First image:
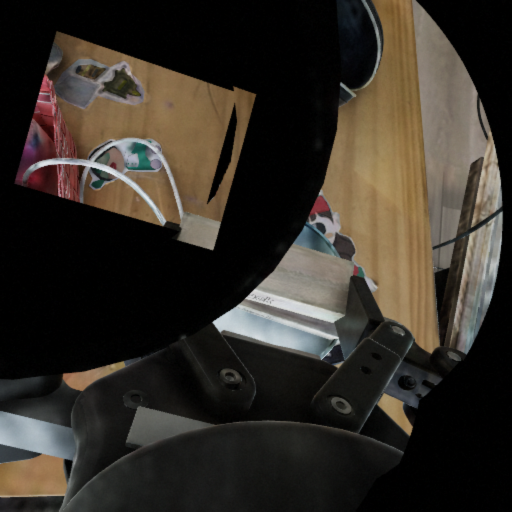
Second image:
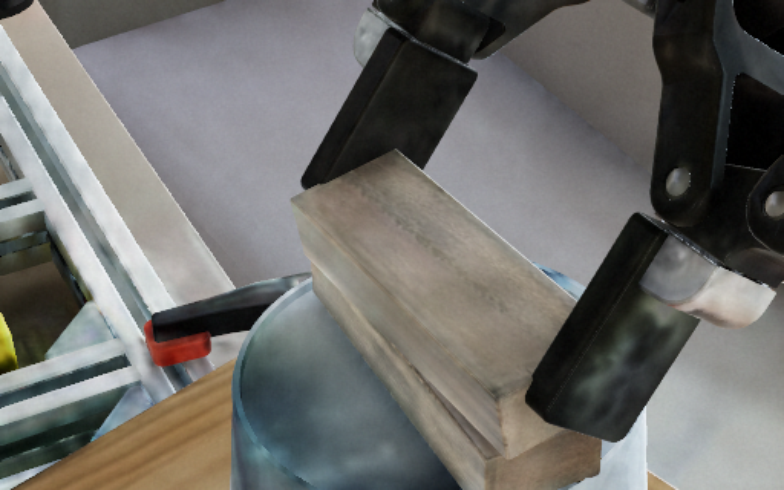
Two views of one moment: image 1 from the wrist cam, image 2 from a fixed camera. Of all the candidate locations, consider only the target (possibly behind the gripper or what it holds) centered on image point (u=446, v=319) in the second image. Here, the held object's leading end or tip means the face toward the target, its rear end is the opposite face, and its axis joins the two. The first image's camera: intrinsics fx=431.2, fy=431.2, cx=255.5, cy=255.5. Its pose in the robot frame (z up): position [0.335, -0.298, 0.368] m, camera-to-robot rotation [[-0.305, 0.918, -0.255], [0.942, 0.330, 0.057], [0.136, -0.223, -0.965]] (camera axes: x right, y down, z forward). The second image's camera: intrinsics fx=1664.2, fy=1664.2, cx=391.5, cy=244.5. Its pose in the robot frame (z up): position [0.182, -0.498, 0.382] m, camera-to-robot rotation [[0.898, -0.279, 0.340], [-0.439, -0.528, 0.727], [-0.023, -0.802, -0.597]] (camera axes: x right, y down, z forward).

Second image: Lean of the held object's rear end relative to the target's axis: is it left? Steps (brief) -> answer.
Leading end at [452, 320]
10 mm back along its center line: [444, 279]
If it were straight, that would be at [452, 278]
The difference has a component of 8.3 px left
At about 5.44 px/mm, that's 8.3 / 5.44 = 1.5 mm
Its rear end leans asin(1.5 / 10) = 9° that way, so its leading end points right
Answer: yes

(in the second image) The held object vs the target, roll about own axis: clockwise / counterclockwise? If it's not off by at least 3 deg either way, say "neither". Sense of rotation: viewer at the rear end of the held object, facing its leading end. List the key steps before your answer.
Across its leading end, its midline runs from [396, 349] to [506, 291]
Matched to the target, that would run from [394, 347] to [508, 293]
So it's rolled about 4° counterclockwise
Answer: counterclockwise

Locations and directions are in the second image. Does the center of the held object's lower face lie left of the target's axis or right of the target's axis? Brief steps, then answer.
Leading end at [452, 320], target at [446, 319]
Gap along the axis ≈ 5.7 mm
Pushed straight on, it lands at [452, 343]
Its miss has a component of 6.3 px right
Scale that way ≈ 5.23 px/mm
Offset = 6.3 / 5.23 = 1.2 mm
Answer: right

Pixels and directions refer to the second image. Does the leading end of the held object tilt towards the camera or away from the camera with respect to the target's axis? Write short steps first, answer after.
If it were straight, the held object would be seen about 51° from end-on
It's seen about 50° from end-on
Its rear end leans 51 - 50 = 1° towards the camera, so its leading end points away from the camera
Answer: away

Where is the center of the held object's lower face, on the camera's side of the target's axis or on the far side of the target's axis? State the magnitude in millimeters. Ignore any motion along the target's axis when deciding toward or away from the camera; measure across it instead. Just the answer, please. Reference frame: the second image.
7.1 mm to the camera's side
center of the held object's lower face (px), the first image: [257, 274]
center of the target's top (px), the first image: [268, 286]
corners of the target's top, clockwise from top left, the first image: [197, 233], [354, 286], [340, 339], [178, 285]
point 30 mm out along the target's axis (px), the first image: [281, 274]
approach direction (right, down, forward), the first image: [-0.14, 0.22, 0.97]
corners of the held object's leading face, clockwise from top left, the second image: [303, 255], [406, 203], [625, 396], [508, 462]
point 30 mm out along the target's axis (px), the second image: [445, 192]
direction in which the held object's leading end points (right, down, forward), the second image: [0.18, 0.78, 0.61]
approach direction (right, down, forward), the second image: [0.02, 0.80, 0.60]
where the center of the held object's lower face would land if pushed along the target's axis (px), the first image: [256, 276]

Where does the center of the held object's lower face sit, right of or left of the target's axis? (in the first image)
left
